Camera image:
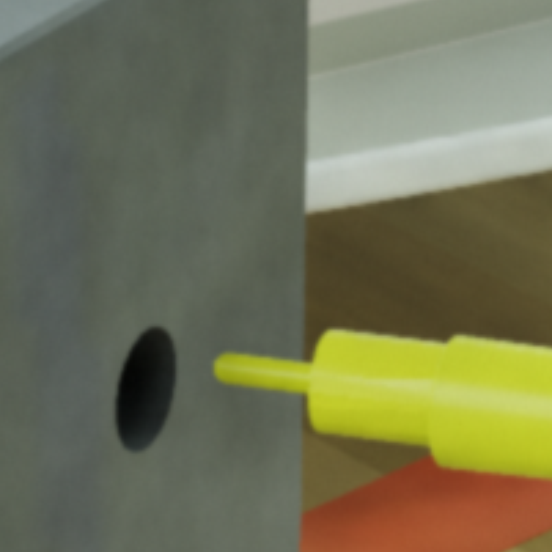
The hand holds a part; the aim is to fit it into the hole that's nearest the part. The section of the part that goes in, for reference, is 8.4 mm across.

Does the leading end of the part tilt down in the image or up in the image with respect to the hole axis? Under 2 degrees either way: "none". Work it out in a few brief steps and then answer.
Leading end at (214, 366)
20 mm back along its center line: (446, 395)
If it were straight, that would be at (434, 411)
The difference has a component of 17.8 px up in the image
At about 12.36 px/mm, that's 17.8 / 12.36 = 1.4 mm
Its tail end leans asin(1.4 / 20) = 4° that way, so its leading end points down in the image
=> down
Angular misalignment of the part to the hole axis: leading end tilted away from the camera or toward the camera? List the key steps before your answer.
Leading end at (214, 366)
20 mm back along its center line: (446, 395)
If it were straight, that would be at (434, 411)
The difference has a component of 10.6 px away from the camera
At about 4.8 px/mm, that's 10.6 / 4.8 = 2.2 mm
Its tail end leans asin(2.2 / 20) = 6° that way, so its leading end points toward the camera
=> toward
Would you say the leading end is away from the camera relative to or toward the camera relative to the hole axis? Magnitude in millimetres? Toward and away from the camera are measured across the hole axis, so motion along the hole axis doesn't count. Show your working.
Leading end at (214, 366), hole at (146, 389)
Gap along the axis ≈ 7.0 mm
Pushed straight in, it lands at (138, 351)
Its miss has a component of 15.0 px toward the camera
Scale that way ≈ 5.27 px/mm
Offset = 15.0 / 5.27 = 2.8 mm
=> toward, 2.8 mm
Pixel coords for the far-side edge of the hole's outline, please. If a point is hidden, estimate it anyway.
(173, 395)
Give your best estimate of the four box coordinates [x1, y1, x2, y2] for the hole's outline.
[115, 326, 176, 452]
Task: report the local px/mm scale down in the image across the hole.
12.1
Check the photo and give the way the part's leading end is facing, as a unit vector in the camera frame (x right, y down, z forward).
[-0.96, -0.11, 0.27]
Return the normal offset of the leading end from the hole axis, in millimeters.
4.1 mm
